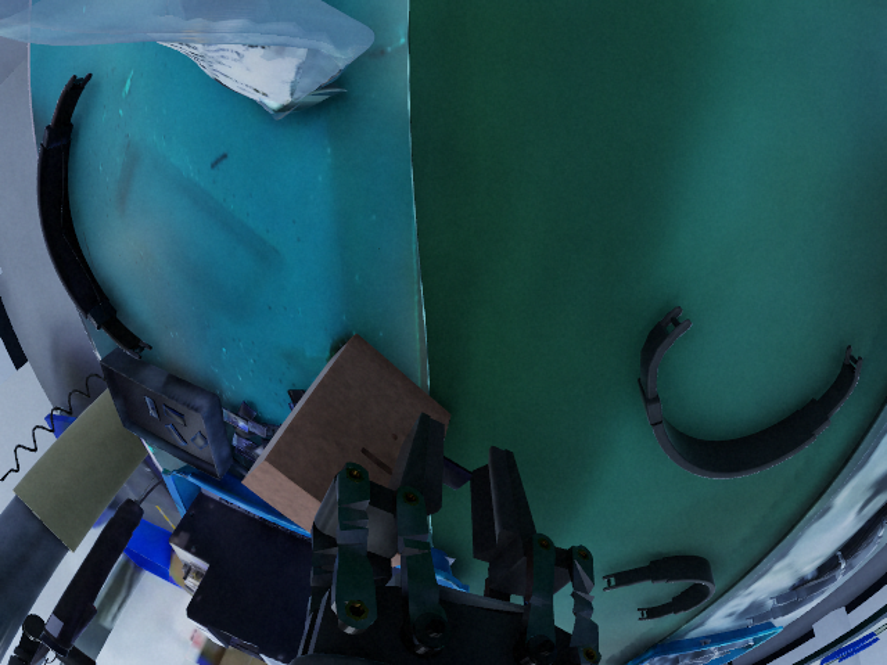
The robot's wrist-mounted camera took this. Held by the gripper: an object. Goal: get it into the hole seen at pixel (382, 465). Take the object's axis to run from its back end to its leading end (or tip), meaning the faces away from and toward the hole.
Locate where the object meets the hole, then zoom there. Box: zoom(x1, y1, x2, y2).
zoom(350, 390, 520, 560)
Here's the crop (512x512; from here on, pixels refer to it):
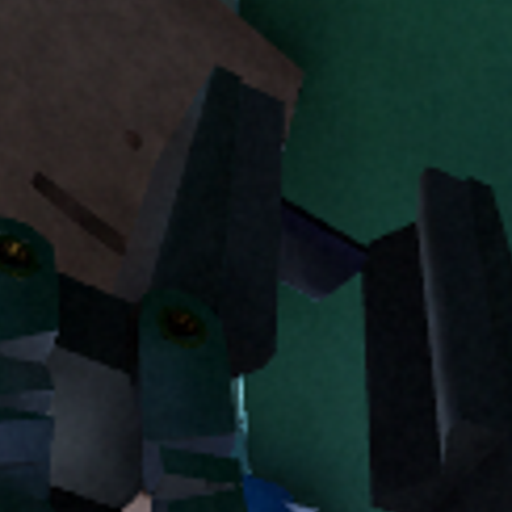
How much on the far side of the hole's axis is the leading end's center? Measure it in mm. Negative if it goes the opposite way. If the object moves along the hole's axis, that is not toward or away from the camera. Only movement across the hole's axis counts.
9
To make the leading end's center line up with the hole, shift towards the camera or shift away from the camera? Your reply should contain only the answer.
towards
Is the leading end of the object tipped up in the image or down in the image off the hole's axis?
down
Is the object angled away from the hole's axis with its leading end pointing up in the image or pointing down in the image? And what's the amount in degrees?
down, 9°
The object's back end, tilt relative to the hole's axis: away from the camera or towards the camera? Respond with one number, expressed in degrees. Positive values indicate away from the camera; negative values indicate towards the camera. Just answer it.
0
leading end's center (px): (254, 263)
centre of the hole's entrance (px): (96, 227)
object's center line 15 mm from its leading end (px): (307, 219)
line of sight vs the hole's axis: 44°
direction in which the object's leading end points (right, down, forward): [-0.59, 0.68, 0.43]
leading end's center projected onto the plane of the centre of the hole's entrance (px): (181, 301)
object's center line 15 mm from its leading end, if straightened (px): (315, 230)
